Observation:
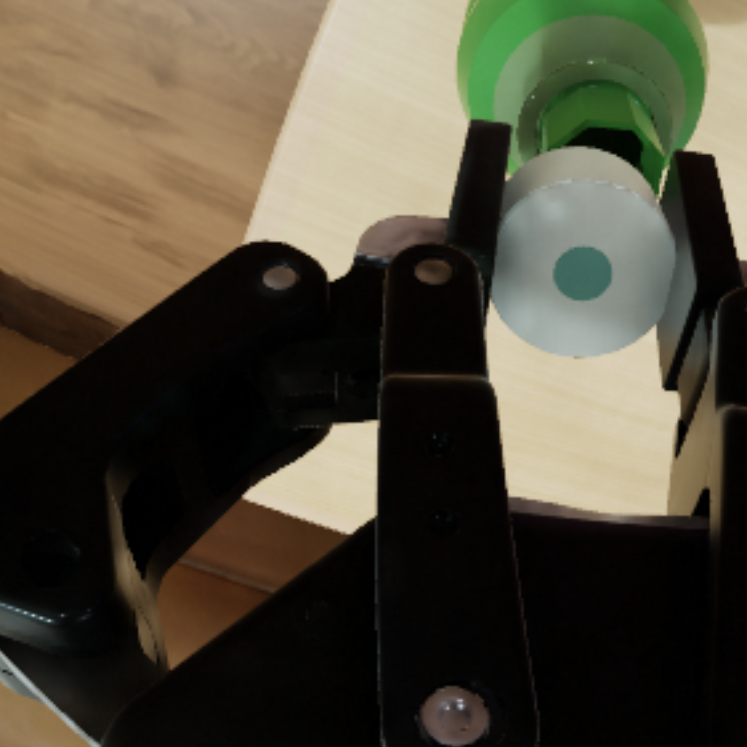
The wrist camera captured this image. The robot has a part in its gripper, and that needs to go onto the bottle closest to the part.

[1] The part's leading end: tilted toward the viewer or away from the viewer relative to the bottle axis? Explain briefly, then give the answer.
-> Leading end at (575, 228)
20 mm back along its center line: (582, 272)
If it were straight, that would be at (584, 294)
The difference has a component of 20.3 px toward the viewer
At about 5.34 px/mm, that's 20.3 / 5.34 = 3.8 mm
Its back end leans asin(3.8 / 20) = 11° that way, so its leading end points away from the viewer
Answer: away
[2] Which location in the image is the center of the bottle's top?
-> (603, 175)
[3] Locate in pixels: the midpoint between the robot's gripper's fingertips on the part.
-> (583, 184)
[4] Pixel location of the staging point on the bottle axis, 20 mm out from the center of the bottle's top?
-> (614, 227)
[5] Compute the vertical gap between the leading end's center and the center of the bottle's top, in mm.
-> 18.7
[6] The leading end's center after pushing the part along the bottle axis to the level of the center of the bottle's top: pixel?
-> (570, 179)
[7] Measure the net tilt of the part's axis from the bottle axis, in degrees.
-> 11
